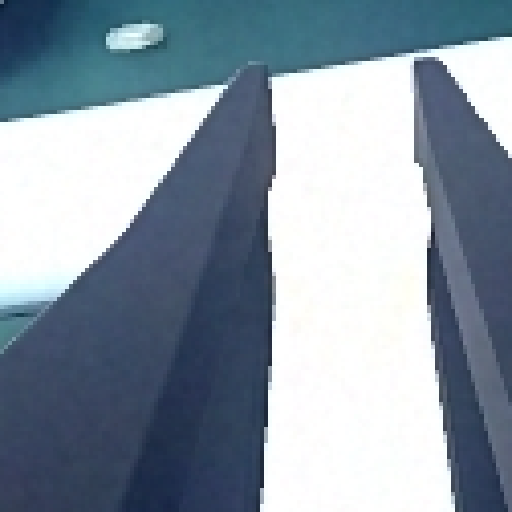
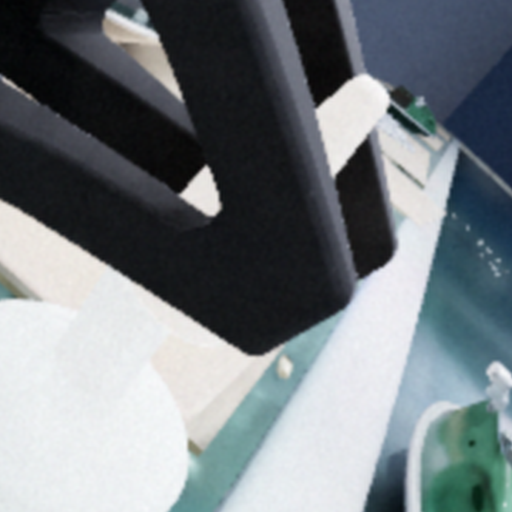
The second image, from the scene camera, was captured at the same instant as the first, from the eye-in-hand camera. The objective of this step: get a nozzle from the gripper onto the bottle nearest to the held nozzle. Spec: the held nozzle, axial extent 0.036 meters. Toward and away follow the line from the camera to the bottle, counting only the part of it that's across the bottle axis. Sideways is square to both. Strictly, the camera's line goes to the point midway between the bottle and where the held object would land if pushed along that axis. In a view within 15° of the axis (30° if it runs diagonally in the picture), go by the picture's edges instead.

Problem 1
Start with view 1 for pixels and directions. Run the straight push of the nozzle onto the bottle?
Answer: Not yet. Tilt the nozzle's top 9 deg left and 2 deg to the near side, pivoting on its lower end. Move the nozzle 7 mm left and 3 mm to the near side. Then push it straight on.
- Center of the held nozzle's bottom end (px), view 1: (352, 288)
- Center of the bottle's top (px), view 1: (320, 357)
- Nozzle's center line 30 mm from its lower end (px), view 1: (337, 128)
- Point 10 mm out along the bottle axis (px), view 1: (301, 327)
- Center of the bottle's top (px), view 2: (152, 282)
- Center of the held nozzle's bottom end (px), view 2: (183, 293)
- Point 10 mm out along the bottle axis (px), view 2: (193, 227)
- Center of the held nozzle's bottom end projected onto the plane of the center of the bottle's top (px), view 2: (166, 316)
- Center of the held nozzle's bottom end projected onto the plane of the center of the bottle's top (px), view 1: (358, 301)
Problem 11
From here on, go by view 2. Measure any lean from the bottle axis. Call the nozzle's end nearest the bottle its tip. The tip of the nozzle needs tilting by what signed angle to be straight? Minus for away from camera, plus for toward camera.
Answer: +8°
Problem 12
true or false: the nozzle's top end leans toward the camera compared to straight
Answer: true
